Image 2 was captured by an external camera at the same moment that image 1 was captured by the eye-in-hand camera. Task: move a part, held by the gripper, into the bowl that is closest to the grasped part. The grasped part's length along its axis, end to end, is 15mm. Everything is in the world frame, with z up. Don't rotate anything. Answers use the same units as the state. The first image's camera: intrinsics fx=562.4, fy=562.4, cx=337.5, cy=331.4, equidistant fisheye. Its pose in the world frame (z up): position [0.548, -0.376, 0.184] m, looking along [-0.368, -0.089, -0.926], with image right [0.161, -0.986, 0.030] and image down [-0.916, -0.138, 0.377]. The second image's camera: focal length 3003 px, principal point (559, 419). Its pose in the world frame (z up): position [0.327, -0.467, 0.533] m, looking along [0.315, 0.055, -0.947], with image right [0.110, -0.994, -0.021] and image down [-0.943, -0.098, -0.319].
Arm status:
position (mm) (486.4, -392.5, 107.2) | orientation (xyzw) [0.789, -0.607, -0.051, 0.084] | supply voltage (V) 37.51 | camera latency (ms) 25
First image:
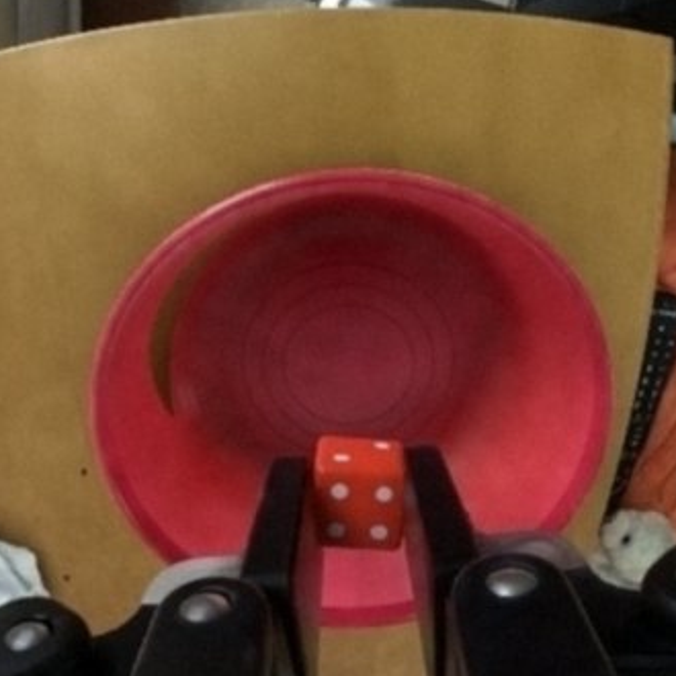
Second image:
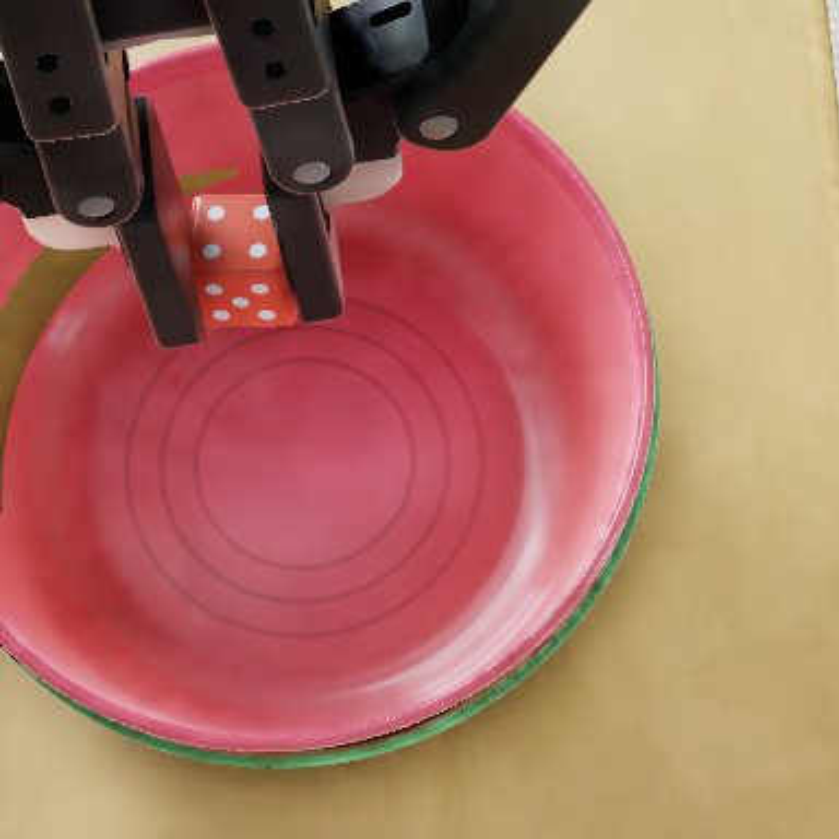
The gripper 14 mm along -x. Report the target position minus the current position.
(-14.0, 0.0, 0.0)
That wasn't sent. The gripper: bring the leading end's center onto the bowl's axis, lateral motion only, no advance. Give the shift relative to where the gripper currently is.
(-7.8, -2.8, 0.0)
